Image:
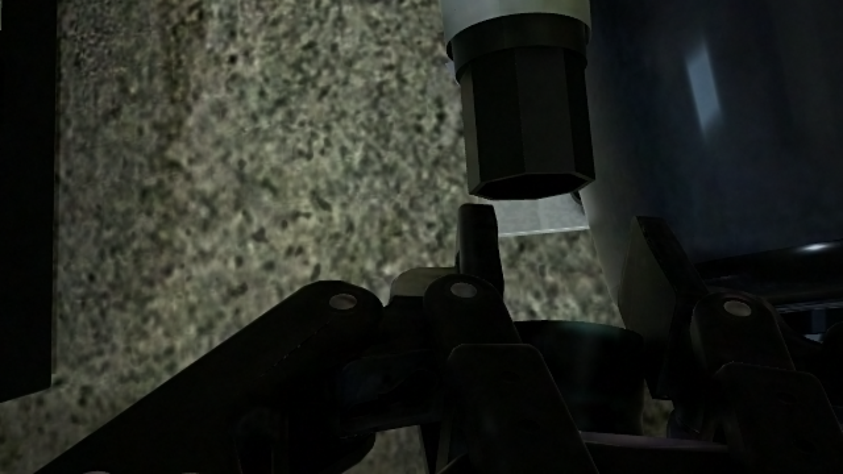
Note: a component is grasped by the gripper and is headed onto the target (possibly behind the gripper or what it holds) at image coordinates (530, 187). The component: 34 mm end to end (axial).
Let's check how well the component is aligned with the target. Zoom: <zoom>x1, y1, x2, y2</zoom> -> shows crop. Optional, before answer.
<zoom>330, 114, 690, 474</zoom>
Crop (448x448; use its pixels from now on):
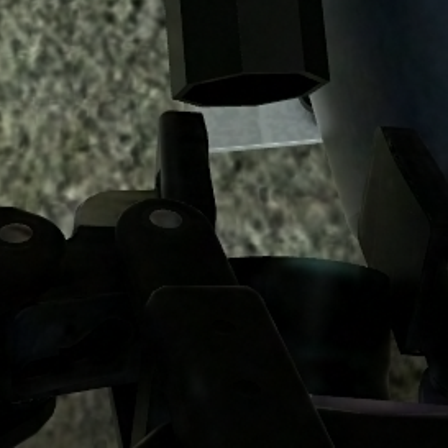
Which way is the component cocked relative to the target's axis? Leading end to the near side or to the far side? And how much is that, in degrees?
9 deg to the far side
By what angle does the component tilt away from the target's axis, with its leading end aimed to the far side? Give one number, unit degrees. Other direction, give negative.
9
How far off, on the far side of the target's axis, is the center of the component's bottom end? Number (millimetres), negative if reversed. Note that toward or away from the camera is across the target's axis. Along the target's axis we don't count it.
-1.8
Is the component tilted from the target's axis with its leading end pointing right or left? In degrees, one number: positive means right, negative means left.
7
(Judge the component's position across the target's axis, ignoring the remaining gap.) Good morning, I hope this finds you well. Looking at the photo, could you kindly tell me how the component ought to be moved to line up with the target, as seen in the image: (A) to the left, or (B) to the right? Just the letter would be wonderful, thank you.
A
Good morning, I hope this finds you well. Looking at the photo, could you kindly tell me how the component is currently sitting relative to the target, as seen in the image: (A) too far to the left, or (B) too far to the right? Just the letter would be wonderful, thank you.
B
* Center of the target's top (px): [249, 90]
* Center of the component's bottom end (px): [288, 277]
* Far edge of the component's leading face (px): [287, 294]
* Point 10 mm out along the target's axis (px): [254, 150]
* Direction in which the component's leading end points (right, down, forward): [0.08, -0.95, 0.30]
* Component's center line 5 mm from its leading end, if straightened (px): [291, 309]
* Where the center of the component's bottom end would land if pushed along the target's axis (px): [270, 86]
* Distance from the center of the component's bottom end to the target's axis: 3.8 mm
